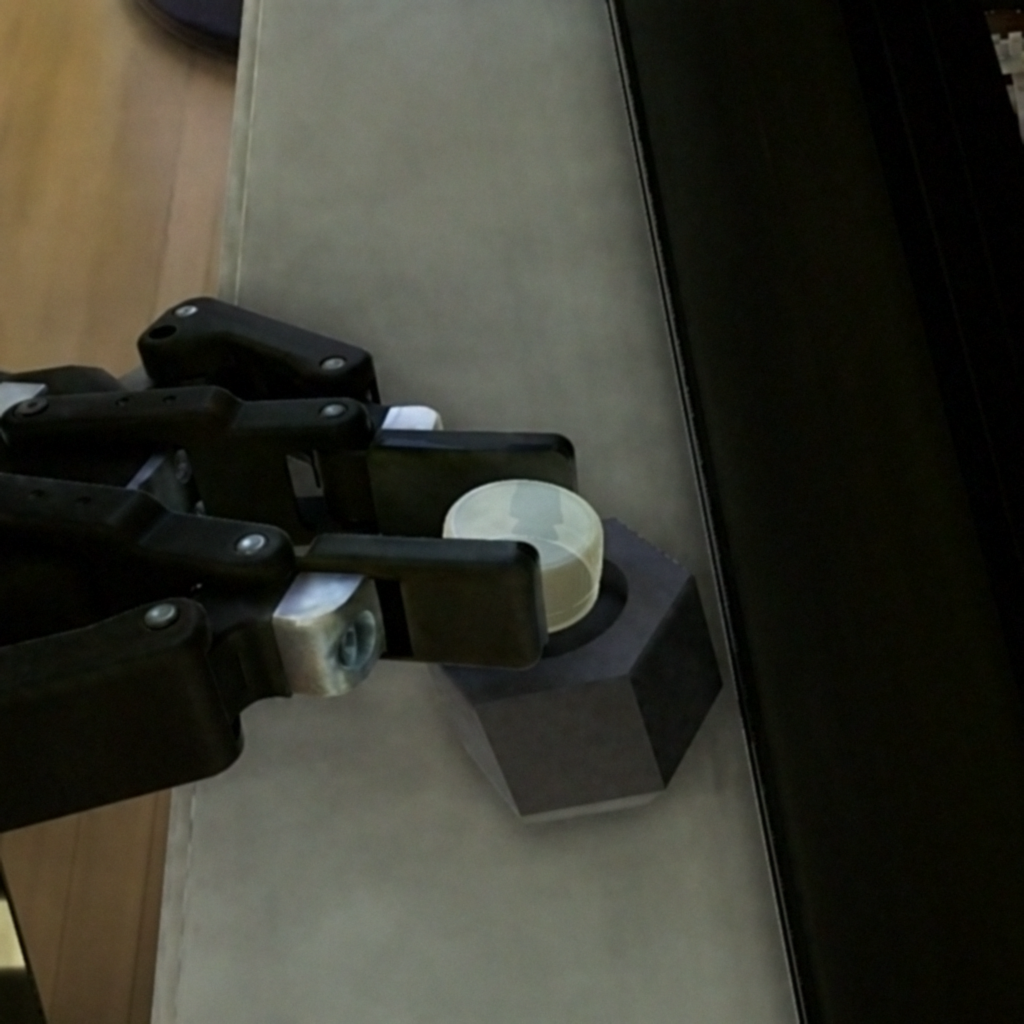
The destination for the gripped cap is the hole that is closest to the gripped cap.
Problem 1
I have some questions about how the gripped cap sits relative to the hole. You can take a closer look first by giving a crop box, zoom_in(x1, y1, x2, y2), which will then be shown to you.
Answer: zoom_in(340, 450, 650, 760)
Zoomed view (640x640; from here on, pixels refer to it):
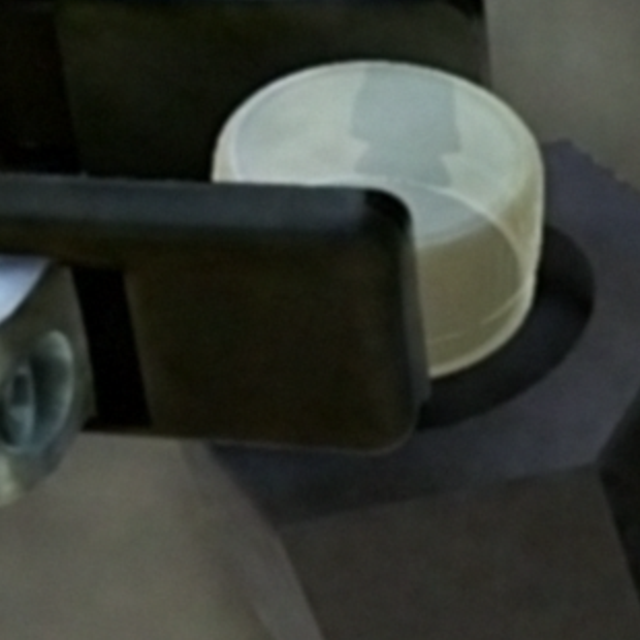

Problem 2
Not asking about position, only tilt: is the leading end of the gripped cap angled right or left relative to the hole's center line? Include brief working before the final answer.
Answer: Leading end at [373, 273]
10 mm back along its center line: [378, 179]
If it were straight, that would be at [338, 179]
The difference has a component of 37.3 px right
At about 12.33 px/mm, that's 37.3 / 12.33 = 3.0 mm
Its rear end leans asin(3.0 / 10) = 17° that way, so its leading end points left
Final answer: Left

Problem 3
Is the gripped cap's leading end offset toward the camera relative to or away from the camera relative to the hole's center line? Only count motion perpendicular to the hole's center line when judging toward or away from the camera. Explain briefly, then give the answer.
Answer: Leading end at [373, 273], hole at [433, 317]
Gap along the axis ≈ 8.1 mm
Pushed straight in, it lands at [399, 346]
Its miss has a component of 15.3 px toward the camera
Scale that way ≈ 7.15 px/mm
Offset = 15.3 / 7.15 = 2.1 mm
Final answer: Toward

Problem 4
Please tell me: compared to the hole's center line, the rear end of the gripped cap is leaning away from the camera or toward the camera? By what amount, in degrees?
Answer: Toward, 7°

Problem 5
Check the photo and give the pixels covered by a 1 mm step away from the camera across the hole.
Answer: 7.1

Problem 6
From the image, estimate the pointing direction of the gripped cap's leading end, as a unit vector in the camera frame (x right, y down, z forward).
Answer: [-0.04, 0.80, 0.60]
